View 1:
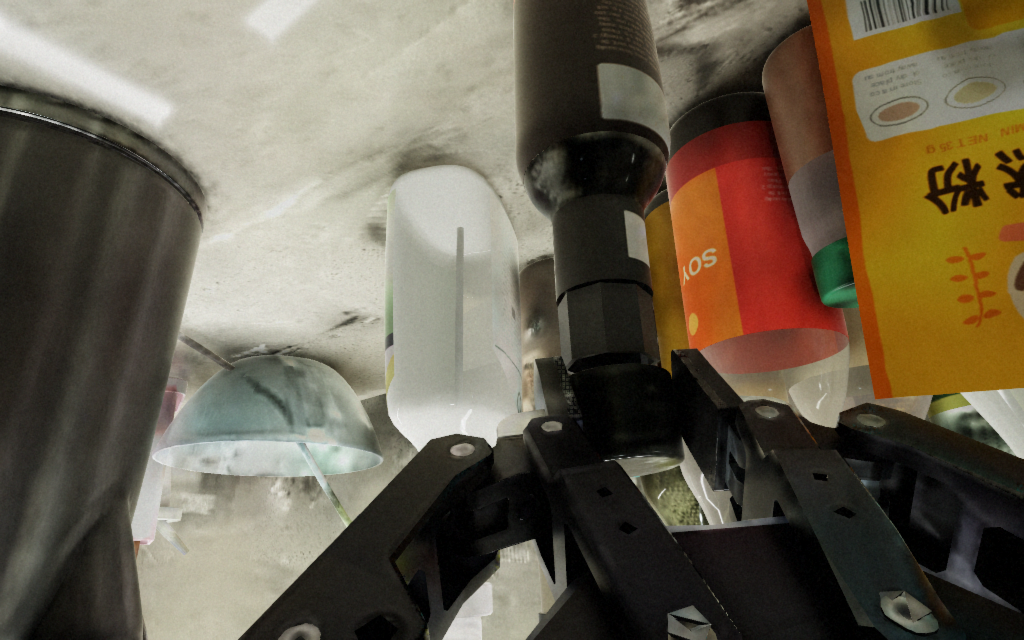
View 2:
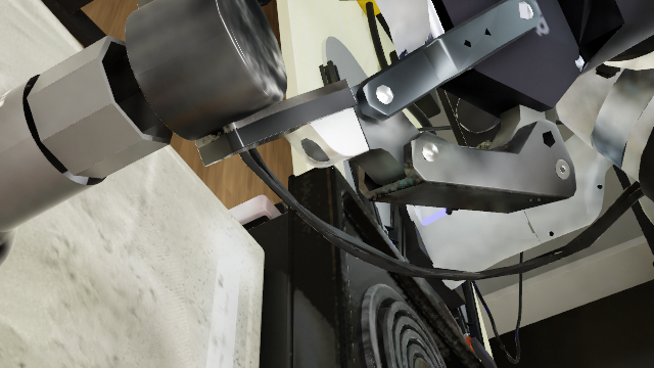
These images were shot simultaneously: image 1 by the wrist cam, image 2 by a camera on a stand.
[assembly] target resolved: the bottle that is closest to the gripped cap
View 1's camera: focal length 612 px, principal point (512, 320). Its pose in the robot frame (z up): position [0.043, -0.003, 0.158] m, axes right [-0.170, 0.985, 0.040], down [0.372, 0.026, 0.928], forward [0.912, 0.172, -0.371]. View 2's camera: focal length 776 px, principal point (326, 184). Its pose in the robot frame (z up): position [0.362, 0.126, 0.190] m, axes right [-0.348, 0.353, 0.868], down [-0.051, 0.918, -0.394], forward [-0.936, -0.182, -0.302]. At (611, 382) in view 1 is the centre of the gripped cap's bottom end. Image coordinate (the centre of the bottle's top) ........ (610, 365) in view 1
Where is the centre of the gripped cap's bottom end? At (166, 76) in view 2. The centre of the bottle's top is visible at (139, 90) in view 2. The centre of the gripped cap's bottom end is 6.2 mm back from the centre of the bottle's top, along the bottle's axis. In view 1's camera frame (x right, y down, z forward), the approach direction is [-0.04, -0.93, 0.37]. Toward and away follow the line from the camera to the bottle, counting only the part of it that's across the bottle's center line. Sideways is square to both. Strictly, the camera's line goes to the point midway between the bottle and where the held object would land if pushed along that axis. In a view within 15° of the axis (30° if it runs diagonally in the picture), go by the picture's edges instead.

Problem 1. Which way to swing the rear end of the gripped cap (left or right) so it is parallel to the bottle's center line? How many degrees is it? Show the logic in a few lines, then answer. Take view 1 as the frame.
Leading end at (611, 382)
20 mm back along its center line: (622, 452)
If it were straight, that would be at (619, 453)
The difference has a component of 3.4 px right
At about 3.7 px/mm, that's 3.4 / 3.7 = 0.9 mm
Its rear end leans asin(0.9 / 20) = 3° that way, so its leading end points left
So: Left, 3 deg
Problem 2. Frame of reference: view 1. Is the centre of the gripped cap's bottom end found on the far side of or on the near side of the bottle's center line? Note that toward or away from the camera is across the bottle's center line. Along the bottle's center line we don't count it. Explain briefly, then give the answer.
View 1: leading end at (611, 382), bottle at (610, 365)
View 2: leading end at (166, 76), bottle at (139, 90)
Let g be the gap along the axis, d the offset away from view 1's camera, and s the offset to the right in view 1
s ≈ -0.1 mm
In view 1 it looks 4.9 mm out along the axis: 0.96 g + 0.29 d = 4.9
In view 2 it looks 7.2 mm out along the axis: 0.89 g - 0.45 d - 0.03 s = 7.2
Solving: g = 6.2 mm, d = -3.7 mm
So: Near side
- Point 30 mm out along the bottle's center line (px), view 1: (621, 469)
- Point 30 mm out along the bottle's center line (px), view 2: (246, 32)
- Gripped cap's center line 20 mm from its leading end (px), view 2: (239, 41)
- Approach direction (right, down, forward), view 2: [-0.87, 0.39, 0.30]
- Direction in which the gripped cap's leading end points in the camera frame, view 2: [-0.89, 0.36, 0.27]
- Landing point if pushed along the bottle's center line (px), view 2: (145, 87)
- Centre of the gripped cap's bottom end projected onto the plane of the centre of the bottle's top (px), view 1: (609, 362)
